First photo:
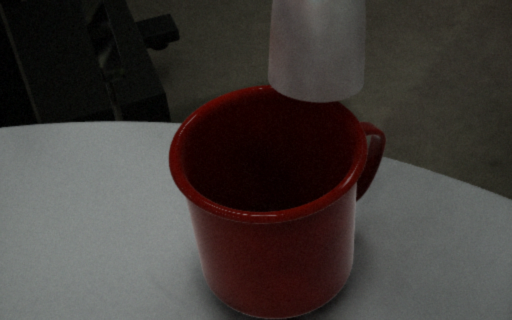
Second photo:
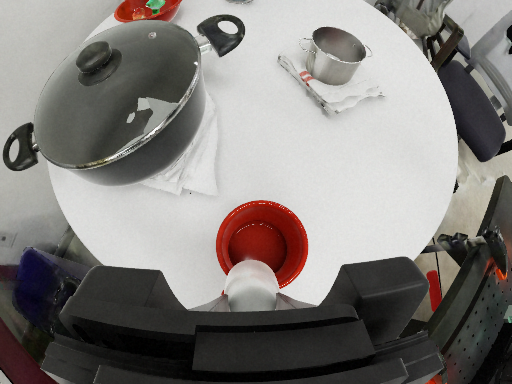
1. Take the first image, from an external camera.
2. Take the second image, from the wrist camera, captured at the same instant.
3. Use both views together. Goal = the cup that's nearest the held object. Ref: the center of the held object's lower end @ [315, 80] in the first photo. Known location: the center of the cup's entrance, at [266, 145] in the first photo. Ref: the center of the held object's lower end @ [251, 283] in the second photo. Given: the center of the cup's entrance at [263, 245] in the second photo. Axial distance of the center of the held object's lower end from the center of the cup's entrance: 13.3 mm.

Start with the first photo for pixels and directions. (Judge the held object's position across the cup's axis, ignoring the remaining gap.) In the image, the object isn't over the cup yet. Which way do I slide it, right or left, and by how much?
Left, 24.7 mm

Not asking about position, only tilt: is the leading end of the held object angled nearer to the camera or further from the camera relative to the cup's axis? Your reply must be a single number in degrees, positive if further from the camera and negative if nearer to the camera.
-11

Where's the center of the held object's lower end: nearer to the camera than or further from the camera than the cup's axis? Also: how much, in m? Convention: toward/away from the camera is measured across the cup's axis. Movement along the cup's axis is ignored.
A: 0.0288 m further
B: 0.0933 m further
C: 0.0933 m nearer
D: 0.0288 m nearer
A

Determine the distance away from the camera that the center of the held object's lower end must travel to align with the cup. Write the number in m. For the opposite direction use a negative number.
-0.0288

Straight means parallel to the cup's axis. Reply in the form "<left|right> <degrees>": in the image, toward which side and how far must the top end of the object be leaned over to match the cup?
left 6

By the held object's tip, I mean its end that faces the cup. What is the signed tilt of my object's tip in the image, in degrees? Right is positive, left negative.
-6°
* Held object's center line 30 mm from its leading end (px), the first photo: [319, 21]
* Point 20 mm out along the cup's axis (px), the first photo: [263, 112]
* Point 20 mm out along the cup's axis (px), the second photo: [265, 244]
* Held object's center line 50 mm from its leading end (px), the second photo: [252, 304]
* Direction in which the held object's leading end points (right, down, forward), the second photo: [-0.04, 0.08, 1.00]
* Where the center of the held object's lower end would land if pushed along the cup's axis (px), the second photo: [250, 282]
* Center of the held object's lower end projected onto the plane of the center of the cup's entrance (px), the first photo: [316, 102]
